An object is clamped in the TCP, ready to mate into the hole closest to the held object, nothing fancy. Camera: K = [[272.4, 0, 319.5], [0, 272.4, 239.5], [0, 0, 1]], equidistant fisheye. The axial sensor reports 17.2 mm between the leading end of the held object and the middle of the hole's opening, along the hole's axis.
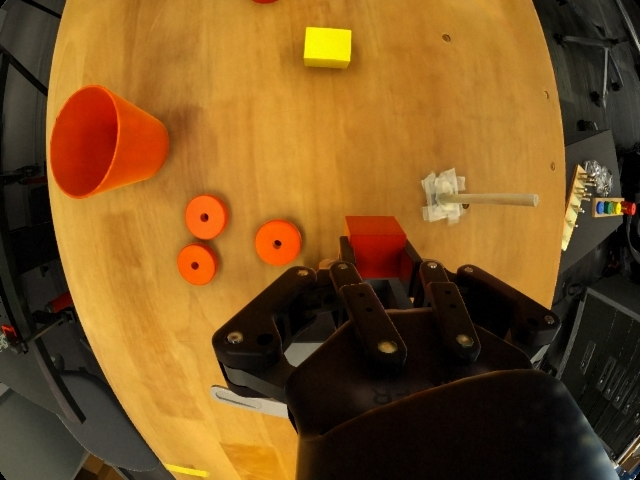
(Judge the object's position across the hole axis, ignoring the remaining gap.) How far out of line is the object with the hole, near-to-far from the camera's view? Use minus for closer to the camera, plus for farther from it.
+10.3 mm
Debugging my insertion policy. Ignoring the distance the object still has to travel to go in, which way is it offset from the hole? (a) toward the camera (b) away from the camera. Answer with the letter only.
b
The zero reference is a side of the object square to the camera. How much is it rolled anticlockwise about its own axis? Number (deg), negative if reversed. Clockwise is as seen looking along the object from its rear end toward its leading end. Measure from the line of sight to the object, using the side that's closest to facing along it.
12
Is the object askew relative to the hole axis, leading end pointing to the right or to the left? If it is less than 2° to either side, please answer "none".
none
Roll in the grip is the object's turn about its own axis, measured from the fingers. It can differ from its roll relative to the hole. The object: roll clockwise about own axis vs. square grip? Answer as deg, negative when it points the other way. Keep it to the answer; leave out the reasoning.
0
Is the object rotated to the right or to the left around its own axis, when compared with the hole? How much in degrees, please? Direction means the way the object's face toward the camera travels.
Left, 2°
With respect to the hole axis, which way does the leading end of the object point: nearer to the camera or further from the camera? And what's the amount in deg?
0°
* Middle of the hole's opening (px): (367, 295)
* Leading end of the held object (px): (371, 265)
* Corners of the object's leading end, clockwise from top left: (343, 253), (390, 253), (402, 278), (347, 279)
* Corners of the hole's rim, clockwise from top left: (337, 281), (387, 279), (401, 311), (343, 314)
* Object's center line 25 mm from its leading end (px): (374, 229)
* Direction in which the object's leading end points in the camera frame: [0.01, 0.91, 0.42]
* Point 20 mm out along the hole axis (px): (370, 269)
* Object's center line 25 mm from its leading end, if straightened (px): (374, 229)
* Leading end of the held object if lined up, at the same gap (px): (370, 273)
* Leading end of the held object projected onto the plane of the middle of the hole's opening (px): (368, 286)
